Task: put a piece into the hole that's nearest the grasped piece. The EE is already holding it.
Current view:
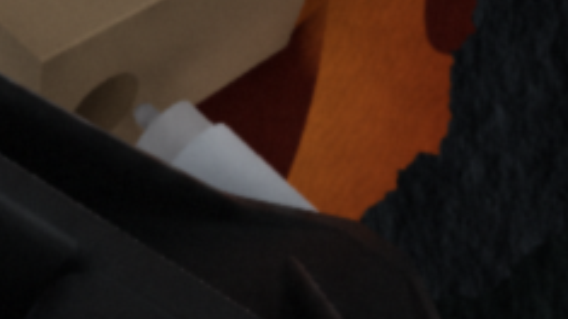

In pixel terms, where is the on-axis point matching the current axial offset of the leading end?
[114, 123]
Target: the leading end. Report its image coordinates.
[137, 106]
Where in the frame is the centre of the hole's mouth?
[102, 111]
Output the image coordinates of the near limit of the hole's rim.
[84, 97]
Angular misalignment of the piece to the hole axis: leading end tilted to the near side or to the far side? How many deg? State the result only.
near side, 4°
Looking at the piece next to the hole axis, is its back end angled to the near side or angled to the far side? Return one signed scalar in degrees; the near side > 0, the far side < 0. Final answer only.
-4
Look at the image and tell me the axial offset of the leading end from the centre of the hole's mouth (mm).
3.2 mm
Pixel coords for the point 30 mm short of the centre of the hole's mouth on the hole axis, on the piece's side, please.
[230, 230]
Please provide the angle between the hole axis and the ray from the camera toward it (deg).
65°
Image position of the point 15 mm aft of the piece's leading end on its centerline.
[199, 166]
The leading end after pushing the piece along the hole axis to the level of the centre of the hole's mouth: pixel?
[124, 95]
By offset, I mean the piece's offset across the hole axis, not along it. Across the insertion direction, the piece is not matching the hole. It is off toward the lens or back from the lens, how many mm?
Back from the lens, 1.8 mm.
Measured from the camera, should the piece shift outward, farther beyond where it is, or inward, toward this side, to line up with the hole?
Inward
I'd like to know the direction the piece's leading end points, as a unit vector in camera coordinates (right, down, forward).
[-0.72, -0.66, 0.22]
